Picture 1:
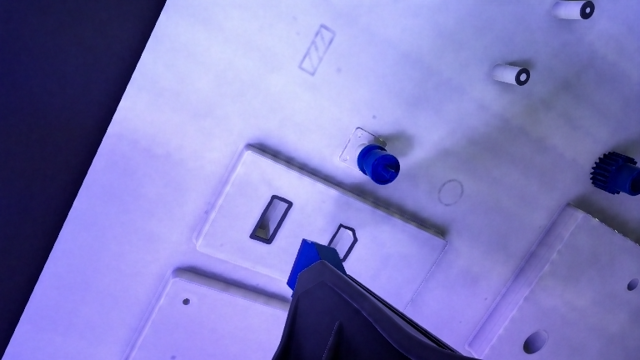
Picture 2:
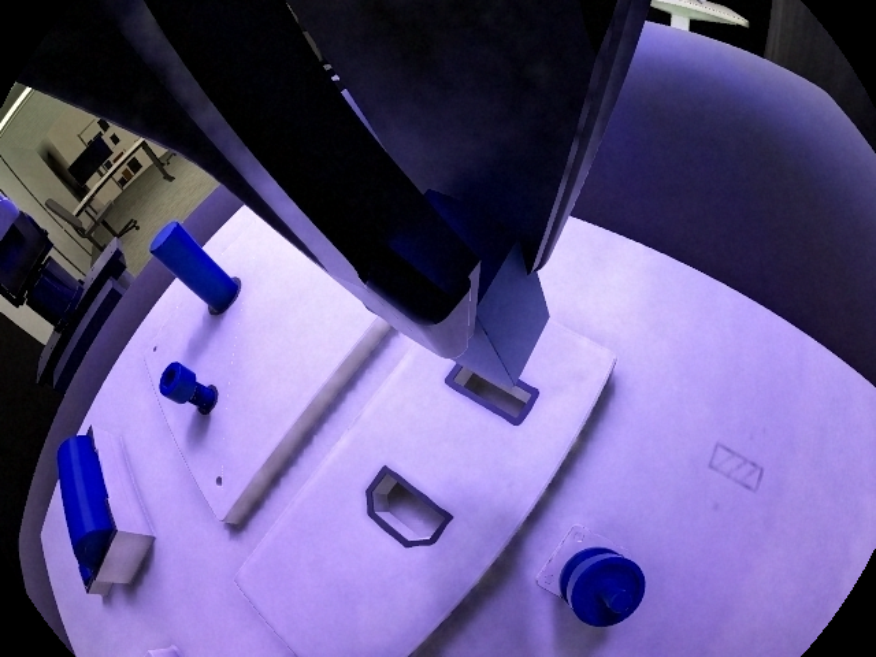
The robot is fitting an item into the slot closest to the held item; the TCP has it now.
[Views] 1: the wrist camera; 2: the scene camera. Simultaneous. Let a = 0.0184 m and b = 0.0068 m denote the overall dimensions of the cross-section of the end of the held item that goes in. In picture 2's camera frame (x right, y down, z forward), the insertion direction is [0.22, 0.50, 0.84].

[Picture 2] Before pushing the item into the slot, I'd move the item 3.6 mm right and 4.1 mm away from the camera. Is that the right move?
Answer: Not yet. Tilt the item's tail end 6 deg left and 12 deg away from the camera, pivoting on its leading end. Roll it 5 deg clockwise, as seen from its tail end. Then make that move, and push it straight in.
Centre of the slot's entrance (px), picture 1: (271, 219)
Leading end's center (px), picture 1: (302, 263)
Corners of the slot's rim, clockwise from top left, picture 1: (274, 198), (289, 204), (268, 240), (253, 235)
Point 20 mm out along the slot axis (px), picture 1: (280, 241)
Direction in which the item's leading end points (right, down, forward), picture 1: [-0.43, -0.17, 0.89]
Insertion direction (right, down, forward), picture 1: [-0.28, -0.35, 0.89]
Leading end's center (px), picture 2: (457, 338)
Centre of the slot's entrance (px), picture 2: (491, 386)
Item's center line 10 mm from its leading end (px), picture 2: (455, 313)
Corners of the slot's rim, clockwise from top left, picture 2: (468, 357), (532, 393), (516, 419), (451, 380)
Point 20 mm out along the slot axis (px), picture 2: (483, 351)
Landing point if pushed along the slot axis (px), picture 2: (481, 406)
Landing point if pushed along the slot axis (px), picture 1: (282, 222)
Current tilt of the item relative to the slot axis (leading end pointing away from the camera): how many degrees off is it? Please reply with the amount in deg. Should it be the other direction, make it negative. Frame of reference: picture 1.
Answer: 6
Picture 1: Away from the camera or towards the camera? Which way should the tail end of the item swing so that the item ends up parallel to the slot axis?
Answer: Away
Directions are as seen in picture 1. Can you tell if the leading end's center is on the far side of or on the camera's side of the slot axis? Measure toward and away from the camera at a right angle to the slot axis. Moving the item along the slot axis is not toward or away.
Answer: Far side
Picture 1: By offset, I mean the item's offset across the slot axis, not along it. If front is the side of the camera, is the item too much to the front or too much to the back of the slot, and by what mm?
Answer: Too much to the back, 3.8 mm.
